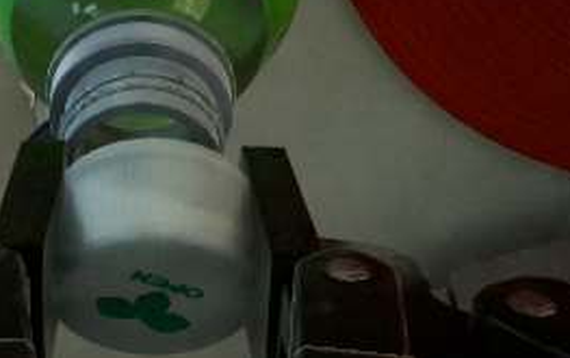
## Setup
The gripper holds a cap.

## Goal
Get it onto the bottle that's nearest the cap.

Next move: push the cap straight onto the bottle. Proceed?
No. Swing the cap's tail end 8° toward the camera, pivoting on its leading end. Move the cap 1.9 mm left and 3.7 mm away from the camera. Then slide it straight on.
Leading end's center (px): (153, 202)
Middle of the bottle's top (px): (140, 166)
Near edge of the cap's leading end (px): (153, 133)
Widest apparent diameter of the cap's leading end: 204 px
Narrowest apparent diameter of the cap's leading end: 130 px
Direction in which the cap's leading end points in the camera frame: [0.03, -0.72, 0.70]
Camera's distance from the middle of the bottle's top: 17.0 cm
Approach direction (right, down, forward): [0.03, -0.61, 0.79]
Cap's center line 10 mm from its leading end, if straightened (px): (153, 251)
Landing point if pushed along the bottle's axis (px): (152, 148)
